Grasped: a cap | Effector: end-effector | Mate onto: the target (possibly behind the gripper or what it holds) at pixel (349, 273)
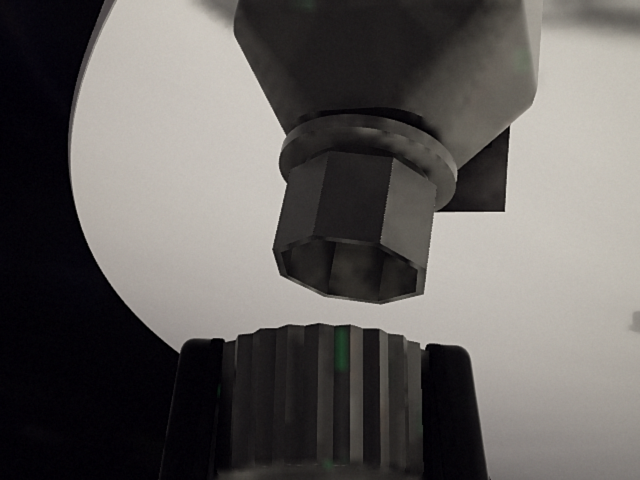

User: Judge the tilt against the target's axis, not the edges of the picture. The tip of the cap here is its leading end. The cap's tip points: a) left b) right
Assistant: a
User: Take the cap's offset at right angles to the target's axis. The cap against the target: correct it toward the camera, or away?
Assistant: away
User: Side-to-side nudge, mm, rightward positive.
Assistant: 1.8 mm
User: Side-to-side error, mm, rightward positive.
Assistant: -1.8 mm
